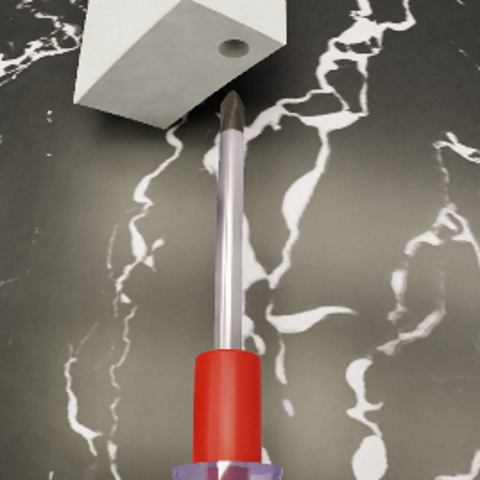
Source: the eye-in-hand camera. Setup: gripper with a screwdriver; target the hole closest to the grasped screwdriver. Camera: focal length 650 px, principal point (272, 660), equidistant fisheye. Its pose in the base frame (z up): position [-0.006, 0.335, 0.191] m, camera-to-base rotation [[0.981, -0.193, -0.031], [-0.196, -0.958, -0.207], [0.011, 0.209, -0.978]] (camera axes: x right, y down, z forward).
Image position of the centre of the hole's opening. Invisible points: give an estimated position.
(233, 48)
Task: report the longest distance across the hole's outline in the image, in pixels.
32 px
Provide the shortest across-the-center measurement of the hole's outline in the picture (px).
18 px
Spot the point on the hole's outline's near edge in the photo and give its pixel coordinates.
(234, 39)
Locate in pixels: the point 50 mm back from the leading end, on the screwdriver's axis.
(229, 248)
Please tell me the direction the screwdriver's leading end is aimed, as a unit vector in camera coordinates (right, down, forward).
[0.00, -0.99, -0.16]
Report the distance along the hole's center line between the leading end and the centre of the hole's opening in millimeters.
18.7 mm
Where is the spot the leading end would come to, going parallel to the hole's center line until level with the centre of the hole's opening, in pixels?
(234, 43)
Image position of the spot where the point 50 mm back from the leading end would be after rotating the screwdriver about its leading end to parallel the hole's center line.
(230, 253)
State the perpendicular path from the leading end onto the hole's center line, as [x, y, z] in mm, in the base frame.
[-0.3, 0.1, -2.6]
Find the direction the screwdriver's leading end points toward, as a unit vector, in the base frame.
[0.20, 0.98, -0.05]
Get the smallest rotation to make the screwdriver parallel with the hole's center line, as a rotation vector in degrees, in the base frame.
[3, -1, 0]
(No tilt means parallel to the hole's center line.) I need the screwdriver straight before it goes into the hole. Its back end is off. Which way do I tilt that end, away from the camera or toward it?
Away from the camera.
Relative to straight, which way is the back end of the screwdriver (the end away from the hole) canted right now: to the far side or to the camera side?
Camera side
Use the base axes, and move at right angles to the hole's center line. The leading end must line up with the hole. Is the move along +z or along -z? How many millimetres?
-z, 2.6 mm
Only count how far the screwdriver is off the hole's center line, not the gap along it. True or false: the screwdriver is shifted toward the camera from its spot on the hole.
True
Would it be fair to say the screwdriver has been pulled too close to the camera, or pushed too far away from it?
pulled
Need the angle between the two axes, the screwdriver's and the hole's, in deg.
3 degrees
